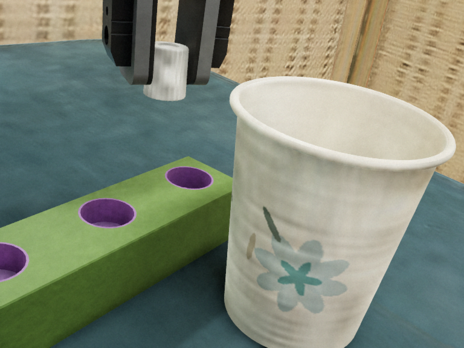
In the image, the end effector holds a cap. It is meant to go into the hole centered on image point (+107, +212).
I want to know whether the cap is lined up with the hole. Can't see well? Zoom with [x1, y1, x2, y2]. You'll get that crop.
[20, 0, 270, 250]
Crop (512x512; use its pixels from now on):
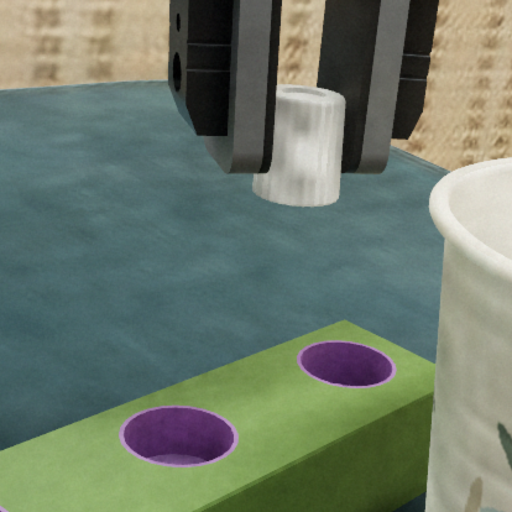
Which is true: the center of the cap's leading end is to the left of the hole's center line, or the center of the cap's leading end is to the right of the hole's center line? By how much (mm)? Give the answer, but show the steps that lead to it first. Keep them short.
Bottom at [295, 194], hole at [179, 435]
Gap along the axis ≈ 47.4 mm
Pushed straight in, it lands at [270, 425]
Its miss has a component of 90.0 px to the right
Scale that way ≈ 5.34 px/mm
Offset = 90.0 / 5.34 = 16.9 mm
Answer: 16.9 mm right
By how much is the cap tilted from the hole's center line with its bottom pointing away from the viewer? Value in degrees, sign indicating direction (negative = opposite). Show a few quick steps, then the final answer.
If it were straight, the cap would be seen about 71° from end-on
It's seen about 74° from end-on
Its top leans 74 - 71 = 3° away from the viewer, so its bottom points toward the viewer
Answer: -3
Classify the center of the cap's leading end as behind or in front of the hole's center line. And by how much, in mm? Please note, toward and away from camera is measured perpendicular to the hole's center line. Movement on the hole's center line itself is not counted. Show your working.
Bottom at [295, 194], hole at [179, 435]
Gap along the axis ≈ 47.4 mm
Pushed straight in, it lands at [270, 425]
Its miss has a component of 16.0 px away from the viewer
Scale that way ≈ 2.75 px/mm
Offset = 16.0 / 2.75 = 5.8 mm
Answer: 5.8 mm behind
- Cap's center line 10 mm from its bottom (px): [300, 138]
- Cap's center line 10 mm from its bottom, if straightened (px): [301, 139]
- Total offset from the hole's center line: 17.8 mm
